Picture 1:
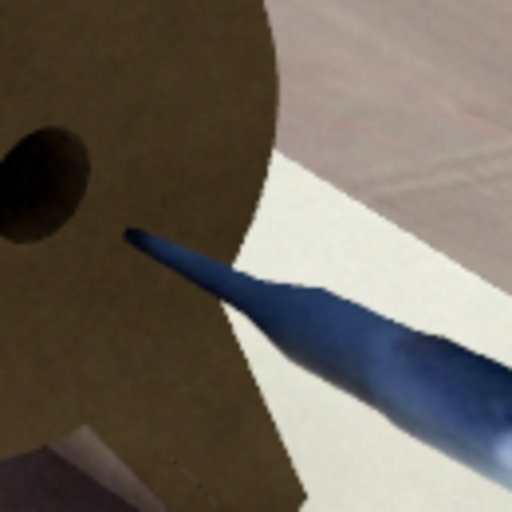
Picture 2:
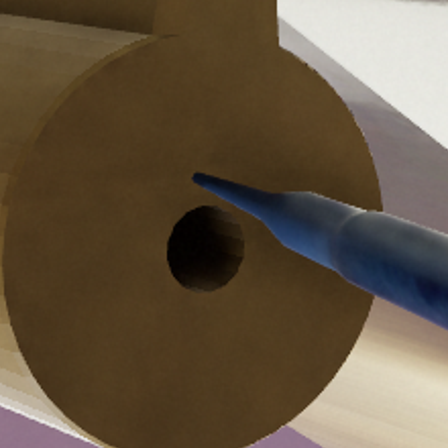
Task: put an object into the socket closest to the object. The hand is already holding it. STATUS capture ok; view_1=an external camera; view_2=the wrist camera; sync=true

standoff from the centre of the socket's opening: 1.9 mm
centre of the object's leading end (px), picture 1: (129, 234)
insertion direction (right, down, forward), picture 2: [-0.70, -0.16, 0.69]
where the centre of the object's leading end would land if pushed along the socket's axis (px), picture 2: (185, 175)
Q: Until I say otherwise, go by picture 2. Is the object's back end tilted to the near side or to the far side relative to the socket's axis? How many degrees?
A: near side, 2°
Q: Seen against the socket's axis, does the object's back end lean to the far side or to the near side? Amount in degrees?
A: near side, 2°
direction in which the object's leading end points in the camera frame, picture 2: [-0.66, -0.24, 0.71]
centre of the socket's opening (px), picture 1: (39, 185)
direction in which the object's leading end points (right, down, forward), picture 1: [-0.70, -0.37, 0.61]
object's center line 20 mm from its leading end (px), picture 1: (345, 344)
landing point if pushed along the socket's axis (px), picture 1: (109, 222)
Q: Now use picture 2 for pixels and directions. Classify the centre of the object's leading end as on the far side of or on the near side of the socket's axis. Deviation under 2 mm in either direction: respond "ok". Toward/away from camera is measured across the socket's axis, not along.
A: near side
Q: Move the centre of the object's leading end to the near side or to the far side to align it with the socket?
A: far side
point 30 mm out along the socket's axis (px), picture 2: (416, 305)
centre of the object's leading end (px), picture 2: (197, 177)
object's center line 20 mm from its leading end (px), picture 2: (321, 229)
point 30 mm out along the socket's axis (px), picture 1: (370, 398)
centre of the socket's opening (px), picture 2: (206, 249)
